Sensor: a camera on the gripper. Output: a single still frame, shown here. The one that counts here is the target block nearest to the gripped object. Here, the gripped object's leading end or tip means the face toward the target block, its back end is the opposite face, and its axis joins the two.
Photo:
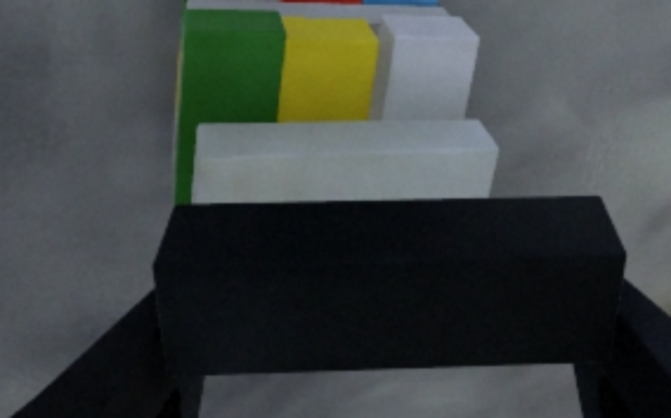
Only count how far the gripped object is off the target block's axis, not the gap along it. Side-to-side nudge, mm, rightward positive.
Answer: 1 mm
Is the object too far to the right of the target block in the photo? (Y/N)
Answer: N
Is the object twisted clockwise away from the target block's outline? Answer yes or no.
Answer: No
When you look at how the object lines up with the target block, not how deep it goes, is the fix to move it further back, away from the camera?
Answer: No
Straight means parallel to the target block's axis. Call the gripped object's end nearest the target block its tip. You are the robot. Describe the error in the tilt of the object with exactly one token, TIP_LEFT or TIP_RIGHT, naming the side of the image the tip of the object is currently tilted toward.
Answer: TIP_RIGHT
